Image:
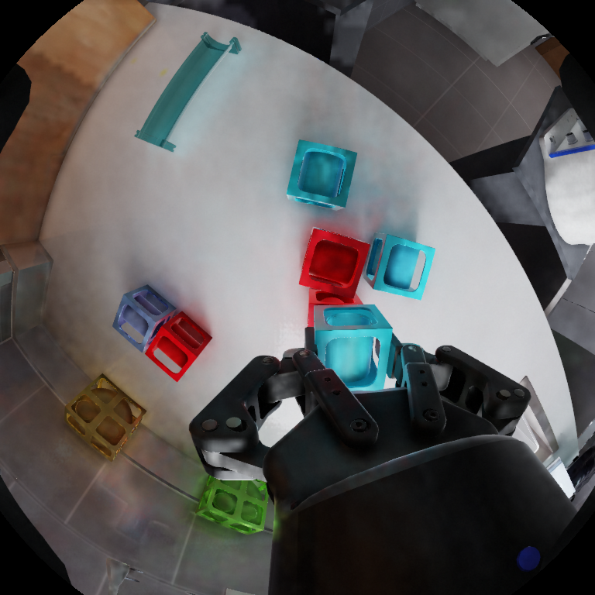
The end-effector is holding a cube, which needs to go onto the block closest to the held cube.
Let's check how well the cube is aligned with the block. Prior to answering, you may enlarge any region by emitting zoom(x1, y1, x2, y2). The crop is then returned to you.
zoom(270, 260, 400, 390)
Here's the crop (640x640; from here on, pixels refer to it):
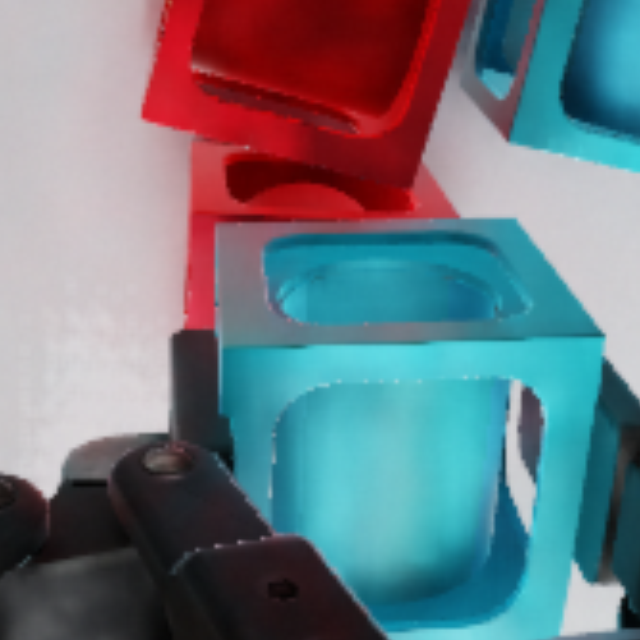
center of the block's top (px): (321, 347)
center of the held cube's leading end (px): (362, 360)
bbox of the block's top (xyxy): [180, 212, 469, 468]
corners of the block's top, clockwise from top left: (189, 212), (469, 220), (439, 468), (180, 464)
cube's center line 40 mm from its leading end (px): (411, 493)
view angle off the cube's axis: 26°
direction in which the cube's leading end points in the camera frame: [0.01, -0.28, 0.96]
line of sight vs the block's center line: 25°
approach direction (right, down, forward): [0.04, -0.28, 0.96]
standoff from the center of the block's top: 17 mm
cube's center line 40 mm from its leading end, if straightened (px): (403, 494)
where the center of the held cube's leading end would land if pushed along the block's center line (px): (348, 317)
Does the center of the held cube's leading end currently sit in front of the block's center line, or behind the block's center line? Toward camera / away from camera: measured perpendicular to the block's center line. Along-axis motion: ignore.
in front
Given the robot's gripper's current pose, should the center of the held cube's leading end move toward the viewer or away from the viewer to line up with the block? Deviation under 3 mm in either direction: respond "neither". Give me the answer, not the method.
away
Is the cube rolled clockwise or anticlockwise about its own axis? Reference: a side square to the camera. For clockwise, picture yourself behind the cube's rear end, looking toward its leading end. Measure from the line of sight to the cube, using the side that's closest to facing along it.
clockwise
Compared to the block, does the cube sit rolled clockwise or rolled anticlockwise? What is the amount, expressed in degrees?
anticlockwise, 2°
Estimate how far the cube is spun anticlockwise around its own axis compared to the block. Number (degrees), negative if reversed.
2
